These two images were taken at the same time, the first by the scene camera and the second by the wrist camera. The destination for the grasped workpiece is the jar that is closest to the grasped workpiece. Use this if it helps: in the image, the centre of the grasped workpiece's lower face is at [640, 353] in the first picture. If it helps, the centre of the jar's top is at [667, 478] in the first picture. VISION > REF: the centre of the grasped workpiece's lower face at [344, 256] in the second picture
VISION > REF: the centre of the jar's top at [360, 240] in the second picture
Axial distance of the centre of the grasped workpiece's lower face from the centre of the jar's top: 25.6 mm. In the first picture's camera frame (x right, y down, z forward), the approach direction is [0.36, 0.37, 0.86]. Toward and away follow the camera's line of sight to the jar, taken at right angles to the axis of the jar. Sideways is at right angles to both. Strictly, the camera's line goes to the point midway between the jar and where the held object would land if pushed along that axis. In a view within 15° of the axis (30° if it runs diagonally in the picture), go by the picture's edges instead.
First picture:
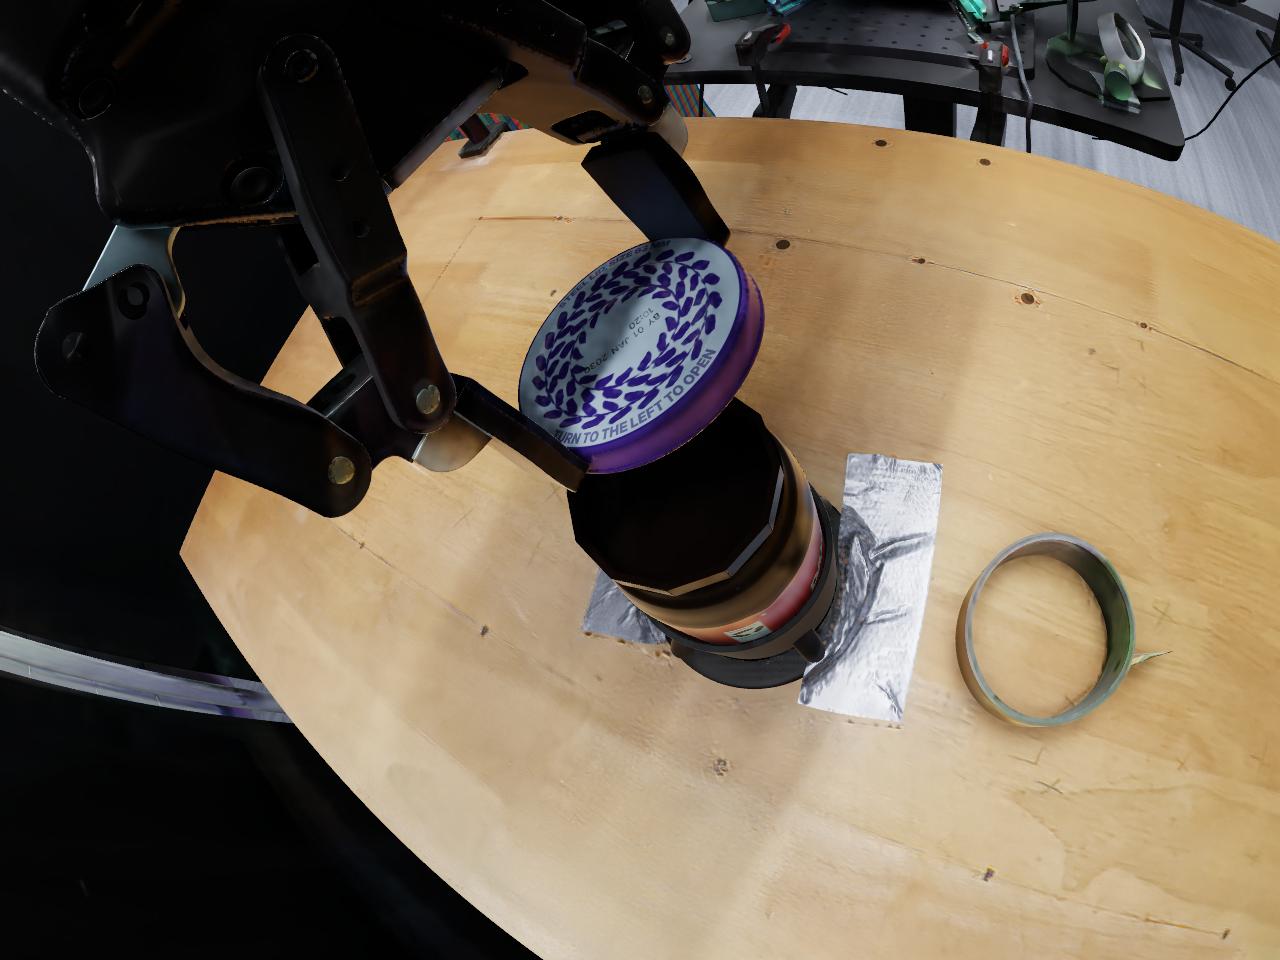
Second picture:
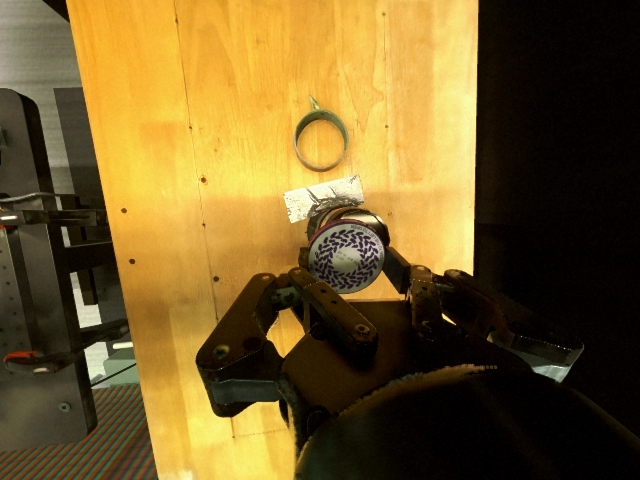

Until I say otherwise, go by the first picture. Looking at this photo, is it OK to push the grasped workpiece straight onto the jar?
Not yet. Tilt the grasped workpiece's rear end 7 deg to the right and 11 deg toward the viewer, pivoting on its leading end. Shift the grasped workpiece 13 mm to the left and 19 mm toward the viewer. Then push it straight on.
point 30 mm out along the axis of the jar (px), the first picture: [624, 428]
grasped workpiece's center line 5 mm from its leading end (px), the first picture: [629, 341]
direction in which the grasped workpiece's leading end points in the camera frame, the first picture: [0.54, 0.43, 0.73]
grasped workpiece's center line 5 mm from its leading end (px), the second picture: [345, 258]
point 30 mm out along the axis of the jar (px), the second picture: [370, 245]
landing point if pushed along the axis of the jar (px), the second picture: [339, 251]
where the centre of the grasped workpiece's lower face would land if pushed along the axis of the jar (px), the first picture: [672, 403]
